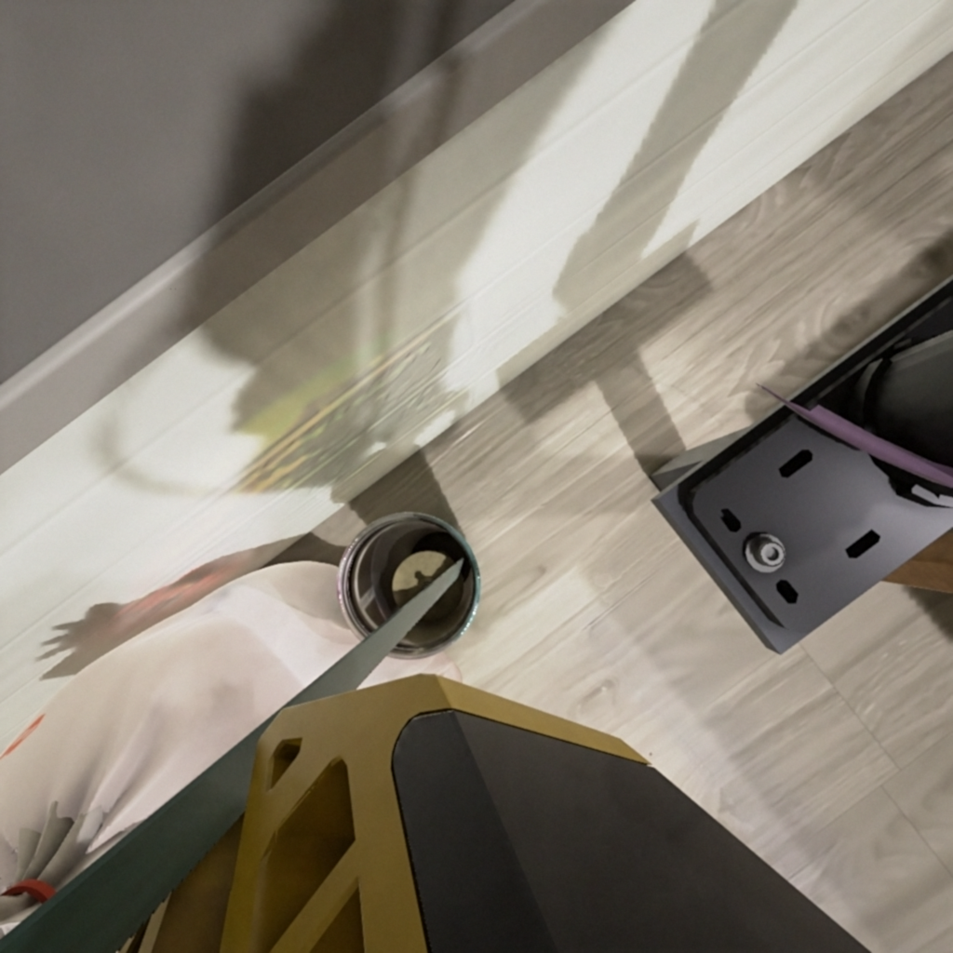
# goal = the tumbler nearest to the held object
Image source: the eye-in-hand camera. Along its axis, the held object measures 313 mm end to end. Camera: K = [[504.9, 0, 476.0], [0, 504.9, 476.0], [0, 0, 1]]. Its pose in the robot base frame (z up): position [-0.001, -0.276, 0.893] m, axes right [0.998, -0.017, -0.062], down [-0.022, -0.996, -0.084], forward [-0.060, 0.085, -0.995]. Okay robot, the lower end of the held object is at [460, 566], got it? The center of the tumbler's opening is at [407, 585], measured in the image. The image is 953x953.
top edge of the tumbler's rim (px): [408, 515]
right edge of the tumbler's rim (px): [476, 586]
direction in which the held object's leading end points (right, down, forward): [0.07, 0.08, 0.99]
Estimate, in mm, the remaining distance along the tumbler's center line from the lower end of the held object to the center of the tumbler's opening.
Unclear from nearly end-on: probably 0 to 16 mm. A look from the side would settle it.
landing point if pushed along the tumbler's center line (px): [461, 565]
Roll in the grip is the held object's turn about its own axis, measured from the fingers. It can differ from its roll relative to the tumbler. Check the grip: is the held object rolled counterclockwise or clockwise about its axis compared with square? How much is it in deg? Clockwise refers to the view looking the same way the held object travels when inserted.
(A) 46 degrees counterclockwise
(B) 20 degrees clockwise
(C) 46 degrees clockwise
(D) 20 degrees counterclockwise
D
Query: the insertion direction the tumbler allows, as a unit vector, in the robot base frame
[0.00, 0.00, -1.00]
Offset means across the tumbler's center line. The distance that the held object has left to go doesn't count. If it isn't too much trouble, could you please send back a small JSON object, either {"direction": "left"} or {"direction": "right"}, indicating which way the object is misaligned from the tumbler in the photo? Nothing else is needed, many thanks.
{"direction": "right"}
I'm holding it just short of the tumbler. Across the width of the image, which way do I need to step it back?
To the left.
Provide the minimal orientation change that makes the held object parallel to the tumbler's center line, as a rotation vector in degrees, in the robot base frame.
[0, 1, 0]
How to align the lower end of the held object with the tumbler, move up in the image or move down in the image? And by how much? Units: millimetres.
down, 12.7 mm
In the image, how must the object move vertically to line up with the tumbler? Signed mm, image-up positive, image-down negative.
-12.7 mm
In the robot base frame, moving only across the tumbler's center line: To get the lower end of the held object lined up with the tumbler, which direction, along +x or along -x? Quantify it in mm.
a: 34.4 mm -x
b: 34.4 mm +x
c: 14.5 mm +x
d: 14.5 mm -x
a
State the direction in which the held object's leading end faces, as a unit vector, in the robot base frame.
[0.01, 0.01, -1.00]
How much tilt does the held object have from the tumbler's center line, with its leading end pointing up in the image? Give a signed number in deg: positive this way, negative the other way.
0
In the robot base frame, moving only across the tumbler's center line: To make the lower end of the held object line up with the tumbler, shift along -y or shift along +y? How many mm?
-y, 12.1 mm
